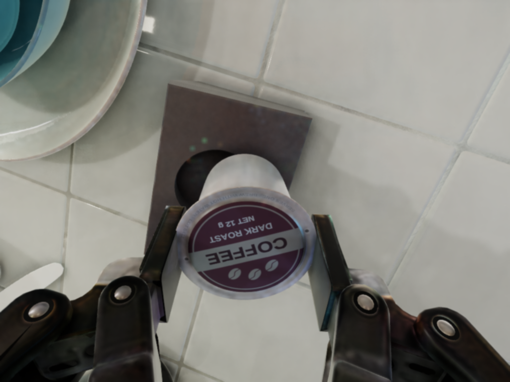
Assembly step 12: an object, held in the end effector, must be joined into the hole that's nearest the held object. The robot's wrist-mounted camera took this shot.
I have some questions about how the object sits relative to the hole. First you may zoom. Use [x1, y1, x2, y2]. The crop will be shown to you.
[140, 90, 340, 290]
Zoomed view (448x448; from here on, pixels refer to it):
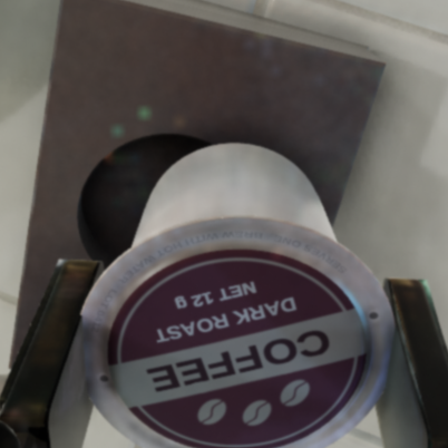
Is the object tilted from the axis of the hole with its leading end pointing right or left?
right
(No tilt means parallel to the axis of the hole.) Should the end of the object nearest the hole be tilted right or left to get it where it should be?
left
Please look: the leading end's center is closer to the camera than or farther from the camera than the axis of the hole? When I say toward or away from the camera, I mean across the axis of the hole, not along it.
closer
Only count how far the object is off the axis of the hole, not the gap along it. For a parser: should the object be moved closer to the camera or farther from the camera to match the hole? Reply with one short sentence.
It should be moved farther from the camera.
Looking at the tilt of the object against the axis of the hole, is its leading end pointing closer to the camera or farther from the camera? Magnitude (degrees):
closer, 3°
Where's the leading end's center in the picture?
(234, 221)
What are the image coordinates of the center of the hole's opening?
(168, 219)
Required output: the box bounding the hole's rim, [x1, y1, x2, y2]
[77, 133, 256, 295]
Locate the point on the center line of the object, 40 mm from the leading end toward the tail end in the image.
(237, 337)
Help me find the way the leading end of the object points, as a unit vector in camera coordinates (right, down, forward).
[-0.04, -0.48, 0.87]
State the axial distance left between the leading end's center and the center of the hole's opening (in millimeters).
8.6 mm
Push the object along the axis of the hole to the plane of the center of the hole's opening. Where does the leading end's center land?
(229, 205)
